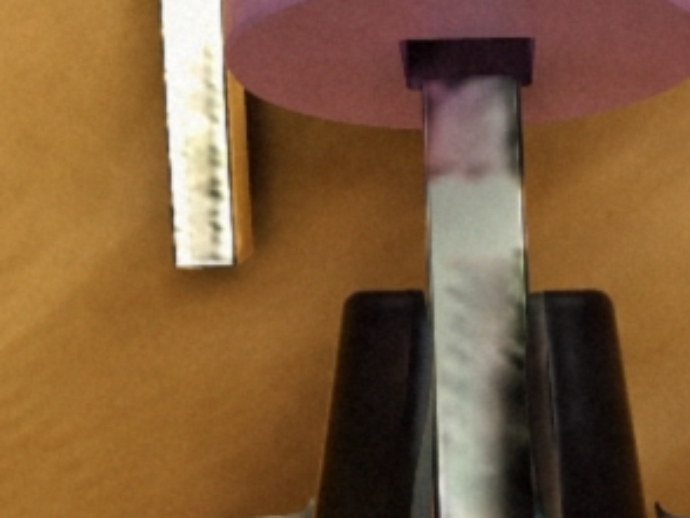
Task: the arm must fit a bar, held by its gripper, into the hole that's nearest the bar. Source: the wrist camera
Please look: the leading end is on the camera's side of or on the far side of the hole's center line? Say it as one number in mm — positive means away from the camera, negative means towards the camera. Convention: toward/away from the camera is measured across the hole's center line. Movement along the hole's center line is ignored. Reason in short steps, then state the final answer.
Leading end at (472, 95), hole at (468, 64)
Gap along the axis ≈ 1.3 mm
Pushed straight in, it lands at (471, 83)
Its miss has a component of 18.6 px away from the camera
Scale that way ≈ 3.17 px/mm
Offset = 18.6 / 3.17 = 5.9 mm
Answer: 5.9

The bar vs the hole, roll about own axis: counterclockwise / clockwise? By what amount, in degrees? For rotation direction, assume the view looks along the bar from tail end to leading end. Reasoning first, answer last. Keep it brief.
Across its leading end, its midline runs from (424, 97) to (520, 94)
Matched to the hole, that would run from (424, 97) to (519, 94)
So it's rolled about 1° counterclockwise
Answer: counterclockwise, 1 degree

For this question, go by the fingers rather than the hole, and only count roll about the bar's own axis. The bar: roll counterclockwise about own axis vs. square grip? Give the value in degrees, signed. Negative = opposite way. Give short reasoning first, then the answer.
Across its leading end, its midline runs from (424, 97) to (520, 94)
Square in the fingers, that would run from (424, 97) to (519, 94)
So it's rolled about 1° counterclockwise
Answer: 1

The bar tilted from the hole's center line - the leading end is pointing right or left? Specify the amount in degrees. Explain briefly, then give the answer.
Leading end at (472, 95)
30 mm back along its center line: (477, 398)
If it were straight, that would be at (482, 399)
The difference has a component of 4.7 px left
At about 10.64 px/mm, that's 4.7 / 10.64 = 0.4 mm
Its tail end leans asin(0.4 / 30) = 1° that way, so its leading end points right
Answer: right, 1 degree
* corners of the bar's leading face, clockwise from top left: (420, 75), (520, 72), (519, 115), (428, 117)
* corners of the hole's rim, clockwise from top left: (397, 40), (536, 34), (531, 86), (407, 91)
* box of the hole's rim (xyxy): [397, 34, 536, 91]
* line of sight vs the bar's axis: 71 degrees
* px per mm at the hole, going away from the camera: 3.3
